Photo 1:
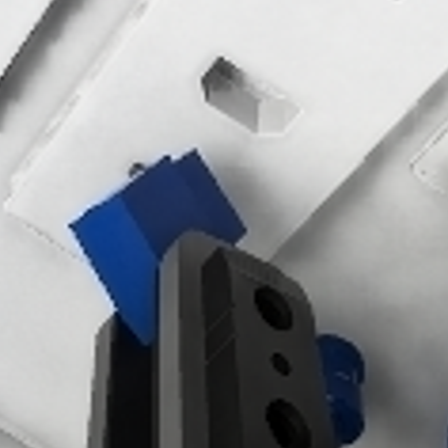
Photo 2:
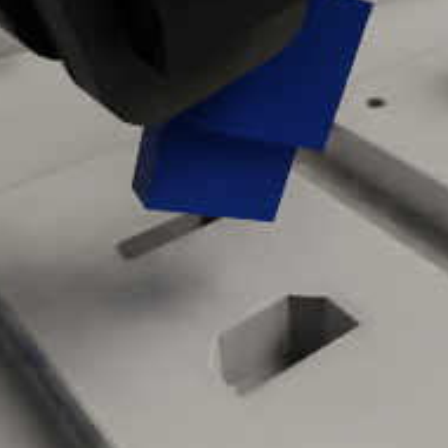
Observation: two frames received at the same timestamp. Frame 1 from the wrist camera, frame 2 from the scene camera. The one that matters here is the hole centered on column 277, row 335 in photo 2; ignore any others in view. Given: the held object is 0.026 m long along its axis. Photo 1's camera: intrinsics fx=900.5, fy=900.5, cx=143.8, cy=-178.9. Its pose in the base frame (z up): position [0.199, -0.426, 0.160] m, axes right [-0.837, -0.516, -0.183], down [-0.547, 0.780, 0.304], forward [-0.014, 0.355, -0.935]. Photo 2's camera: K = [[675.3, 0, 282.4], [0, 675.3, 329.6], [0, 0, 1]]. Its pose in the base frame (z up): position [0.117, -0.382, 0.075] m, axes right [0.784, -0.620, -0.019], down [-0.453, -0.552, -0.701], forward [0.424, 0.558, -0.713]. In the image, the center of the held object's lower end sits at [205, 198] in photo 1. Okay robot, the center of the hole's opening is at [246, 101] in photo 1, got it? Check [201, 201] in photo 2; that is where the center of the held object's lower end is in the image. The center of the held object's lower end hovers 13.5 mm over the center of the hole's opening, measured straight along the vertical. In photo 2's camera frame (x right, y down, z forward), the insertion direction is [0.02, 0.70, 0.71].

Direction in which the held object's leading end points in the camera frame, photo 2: [-0.30, 0.83, 0.48]
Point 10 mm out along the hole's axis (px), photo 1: [242, 135]
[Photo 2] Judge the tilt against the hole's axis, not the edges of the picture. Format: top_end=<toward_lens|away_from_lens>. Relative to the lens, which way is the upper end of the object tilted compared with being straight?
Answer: top_end=away_from_lens
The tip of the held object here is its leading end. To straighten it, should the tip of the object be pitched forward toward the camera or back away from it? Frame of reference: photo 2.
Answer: The tip should be pitched back away from the camera.
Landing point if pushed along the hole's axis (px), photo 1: [213, 149]
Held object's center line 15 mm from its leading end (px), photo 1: [164, 236]
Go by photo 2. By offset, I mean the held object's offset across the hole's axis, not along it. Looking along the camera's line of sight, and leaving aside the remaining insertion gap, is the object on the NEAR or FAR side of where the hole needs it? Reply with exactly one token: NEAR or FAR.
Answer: FAR
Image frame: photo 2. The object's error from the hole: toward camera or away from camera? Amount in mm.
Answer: Away from camera, 10.3 mm.
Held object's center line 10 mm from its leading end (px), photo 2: [222, 120]
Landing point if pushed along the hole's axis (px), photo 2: [212, 285]
